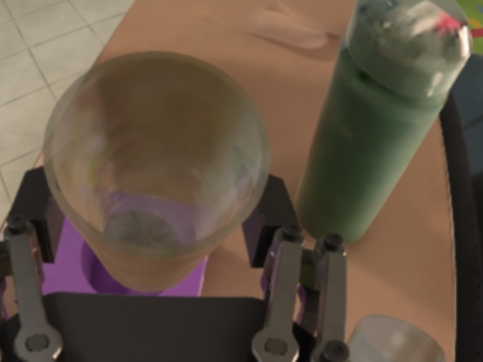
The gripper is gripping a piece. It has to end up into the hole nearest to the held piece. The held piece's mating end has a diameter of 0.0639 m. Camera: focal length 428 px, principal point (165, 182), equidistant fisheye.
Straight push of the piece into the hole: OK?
Not yet. Tilt the piece's top 13.6° to the far side, pivoting on its bottom. Move the piece 12.9 mm left and 3.3 mm to the far side. Then guide it straight in.
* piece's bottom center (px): (149, 241)
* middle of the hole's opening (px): (130, 254)
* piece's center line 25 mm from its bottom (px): (150, 231)
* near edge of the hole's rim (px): (139, 302)
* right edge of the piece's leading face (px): (199, 233)
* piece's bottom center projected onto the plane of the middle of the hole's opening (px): (151, 255)
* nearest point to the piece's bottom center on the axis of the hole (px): (127, 240)
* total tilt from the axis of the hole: 13.7°
